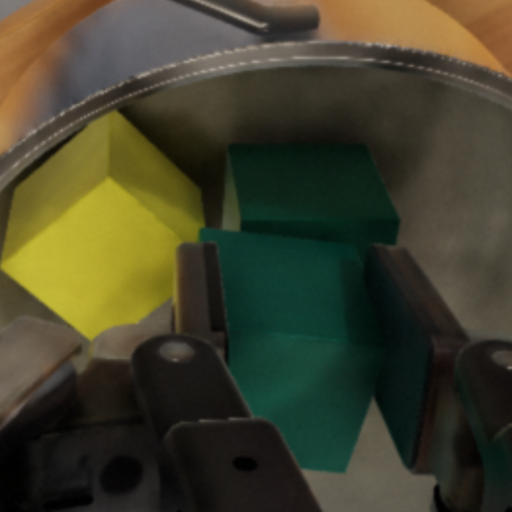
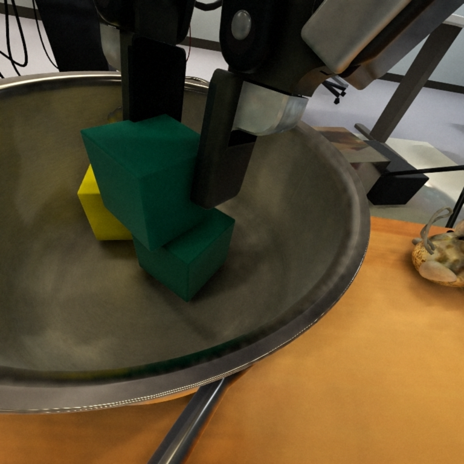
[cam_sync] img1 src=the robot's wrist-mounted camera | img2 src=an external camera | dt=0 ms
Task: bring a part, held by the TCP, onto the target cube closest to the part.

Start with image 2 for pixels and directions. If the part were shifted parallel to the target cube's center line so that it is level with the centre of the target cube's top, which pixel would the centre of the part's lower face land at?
(160, 212)

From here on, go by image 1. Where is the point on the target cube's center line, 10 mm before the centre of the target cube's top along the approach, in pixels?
(322, 316)

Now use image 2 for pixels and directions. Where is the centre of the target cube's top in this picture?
(184, 220)

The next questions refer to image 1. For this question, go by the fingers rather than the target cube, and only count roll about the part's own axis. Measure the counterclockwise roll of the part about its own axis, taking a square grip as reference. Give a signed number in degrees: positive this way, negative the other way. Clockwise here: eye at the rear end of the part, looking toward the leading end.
-5

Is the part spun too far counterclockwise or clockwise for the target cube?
Clockwise

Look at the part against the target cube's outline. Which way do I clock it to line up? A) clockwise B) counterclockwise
B

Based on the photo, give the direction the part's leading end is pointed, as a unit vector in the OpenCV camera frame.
[0.02, -0.52, 0.85]

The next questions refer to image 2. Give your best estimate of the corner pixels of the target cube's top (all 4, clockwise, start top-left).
(126, 221), (182, 187), (236, 219), (188, 265)

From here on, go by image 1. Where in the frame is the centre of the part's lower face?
(261, 297)

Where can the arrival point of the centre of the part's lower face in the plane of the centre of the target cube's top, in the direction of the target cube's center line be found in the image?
(260, 295)

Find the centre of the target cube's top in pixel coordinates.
(313, 283)

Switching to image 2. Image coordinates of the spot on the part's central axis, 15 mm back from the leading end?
(157, 178)

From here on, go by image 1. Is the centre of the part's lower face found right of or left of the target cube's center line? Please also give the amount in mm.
10.2 mm left

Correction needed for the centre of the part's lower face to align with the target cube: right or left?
right

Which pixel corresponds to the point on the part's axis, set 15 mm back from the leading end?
(271, 348)

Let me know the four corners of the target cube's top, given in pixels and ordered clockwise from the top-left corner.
(241, 218), (402, 218), (379, 343), (231, 342)

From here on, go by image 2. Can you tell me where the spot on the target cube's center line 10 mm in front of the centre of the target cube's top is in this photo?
(185, 200)

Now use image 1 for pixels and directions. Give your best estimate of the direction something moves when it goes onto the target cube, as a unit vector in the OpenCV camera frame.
[0.01, -0.53, 0.85]

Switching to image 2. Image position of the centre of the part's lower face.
(160, 211)
